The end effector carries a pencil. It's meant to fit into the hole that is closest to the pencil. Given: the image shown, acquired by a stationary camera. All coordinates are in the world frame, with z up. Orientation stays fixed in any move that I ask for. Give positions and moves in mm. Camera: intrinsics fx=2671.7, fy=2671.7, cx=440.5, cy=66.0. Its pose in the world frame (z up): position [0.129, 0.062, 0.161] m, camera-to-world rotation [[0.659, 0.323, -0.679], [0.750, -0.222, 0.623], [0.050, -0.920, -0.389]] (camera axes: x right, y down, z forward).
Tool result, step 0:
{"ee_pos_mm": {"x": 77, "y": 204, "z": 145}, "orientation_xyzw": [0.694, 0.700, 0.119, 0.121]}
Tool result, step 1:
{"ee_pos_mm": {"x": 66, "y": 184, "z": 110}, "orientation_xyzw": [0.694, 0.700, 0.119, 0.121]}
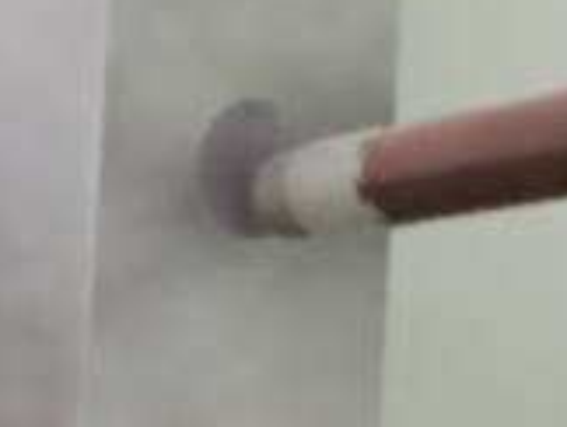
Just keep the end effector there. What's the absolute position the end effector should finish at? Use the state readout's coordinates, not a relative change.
{"x": 66, "y": 184, "z": 110}

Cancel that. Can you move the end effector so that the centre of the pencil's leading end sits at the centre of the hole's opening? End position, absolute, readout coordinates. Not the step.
{"x": 61, "y": 186, "z": 110}
